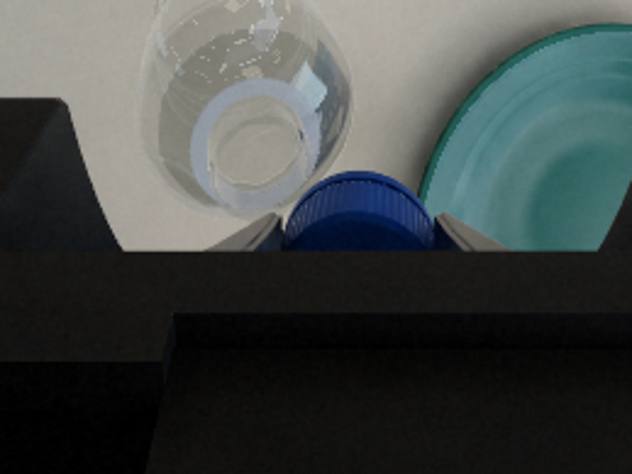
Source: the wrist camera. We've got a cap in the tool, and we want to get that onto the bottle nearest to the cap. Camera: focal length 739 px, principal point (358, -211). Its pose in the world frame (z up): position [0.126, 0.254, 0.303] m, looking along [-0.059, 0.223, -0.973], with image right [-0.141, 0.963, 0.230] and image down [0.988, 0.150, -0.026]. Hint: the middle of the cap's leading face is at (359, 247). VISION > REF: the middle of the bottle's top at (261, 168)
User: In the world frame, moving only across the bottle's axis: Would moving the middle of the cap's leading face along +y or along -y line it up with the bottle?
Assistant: -y

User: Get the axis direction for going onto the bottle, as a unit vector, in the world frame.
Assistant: [0.00, 0.00, -1.00]

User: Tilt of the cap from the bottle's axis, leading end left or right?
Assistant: Right

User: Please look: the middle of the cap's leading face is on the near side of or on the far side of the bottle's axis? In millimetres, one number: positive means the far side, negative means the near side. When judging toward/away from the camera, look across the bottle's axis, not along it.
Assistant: 7.3

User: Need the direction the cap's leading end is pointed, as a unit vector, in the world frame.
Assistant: [-0.05, 0.25, -0.97]

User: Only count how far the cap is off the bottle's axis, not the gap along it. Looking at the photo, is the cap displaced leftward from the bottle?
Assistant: No

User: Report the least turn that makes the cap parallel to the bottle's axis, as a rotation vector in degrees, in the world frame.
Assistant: [-15, -3, 0]
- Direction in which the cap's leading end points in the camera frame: [0.03, 0.01, 1.00]
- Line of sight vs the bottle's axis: 26.0 degrees
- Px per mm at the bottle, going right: 4.5
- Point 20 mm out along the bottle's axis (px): (272, 215)
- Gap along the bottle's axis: 30.4 mm
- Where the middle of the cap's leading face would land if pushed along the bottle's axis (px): (329, 173)
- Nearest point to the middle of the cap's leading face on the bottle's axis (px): (278, 244)
